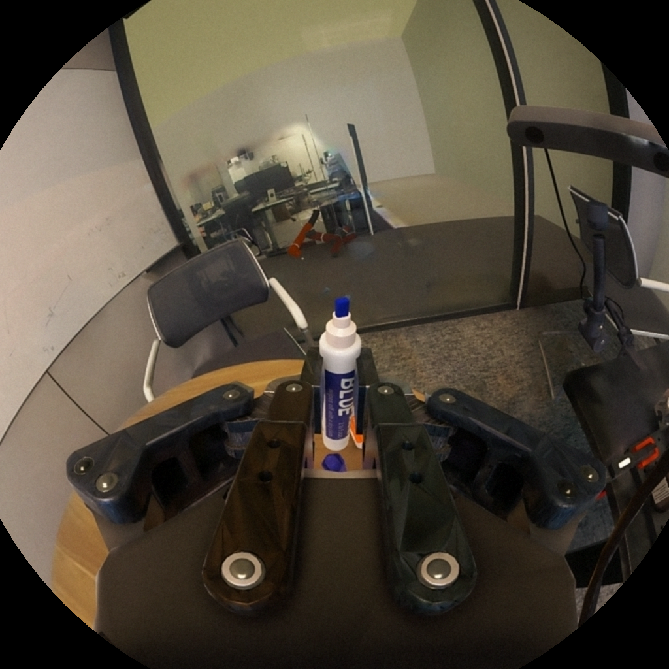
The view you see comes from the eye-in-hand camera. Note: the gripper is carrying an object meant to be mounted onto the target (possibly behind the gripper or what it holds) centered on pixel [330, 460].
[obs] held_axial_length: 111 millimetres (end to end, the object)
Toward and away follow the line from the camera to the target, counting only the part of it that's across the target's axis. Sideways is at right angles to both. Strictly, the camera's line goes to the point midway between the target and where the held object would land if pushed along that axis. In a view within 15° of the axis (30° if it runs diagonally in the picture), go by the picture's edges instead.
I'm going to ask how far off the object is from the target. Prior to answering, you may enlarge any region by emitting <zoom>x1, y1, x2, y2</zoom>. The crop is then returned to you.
<zoom>300, 380, 400, 480</zoom>
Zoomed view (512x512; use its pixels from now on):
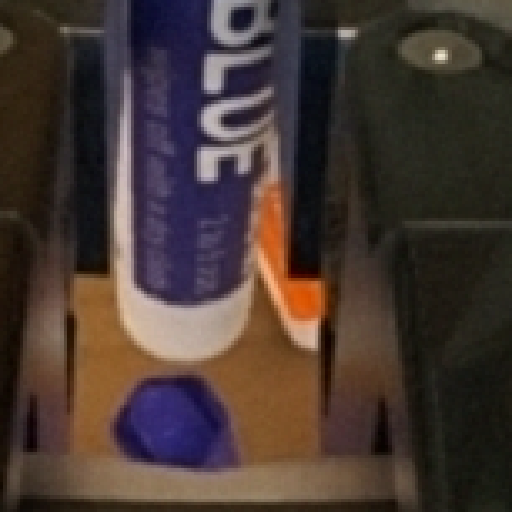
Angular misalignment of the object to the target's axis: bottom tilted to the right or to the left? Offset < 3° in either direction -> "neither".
Left
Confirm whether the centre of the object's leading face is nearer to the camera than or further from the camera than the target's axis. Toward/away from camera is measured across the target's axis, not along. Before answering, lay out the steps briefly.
Bottom at (184, 305), target at (159, 409)
Gap along the axis ≈ 40.9 mm
Pushed straight on, it lands at (249, 423)
Its miss has a component of 56.9 px nearer to the camera
Scale that way ≈ 5.48 px/mm
Offset = 56.9 / 5.48 = 10.4 mm
Answer: Nearer
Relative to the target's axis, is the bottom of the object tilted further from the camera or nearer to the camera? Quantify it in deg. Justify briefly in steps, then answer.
Bottom at (184, 305)
50 mm back along its center line: (194, 92)
If it were straight, that would be at (64, 82)
The difference has a component of 61.1 px nearer to the camera
At about 7.27 px/mm, that's 61.1 / 7.27 = 8.4 mm
Its tail end leans asin(8.4 / 50) = 10° that way, so its bottom points further from the camera
Answer: Further, 10°
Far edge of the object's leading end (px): (155, 255)
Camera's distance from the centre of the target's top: 22.3 cm
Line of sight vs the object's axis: 26°
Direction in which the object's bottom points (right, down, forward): [-0.02, 0.75, 0.66]
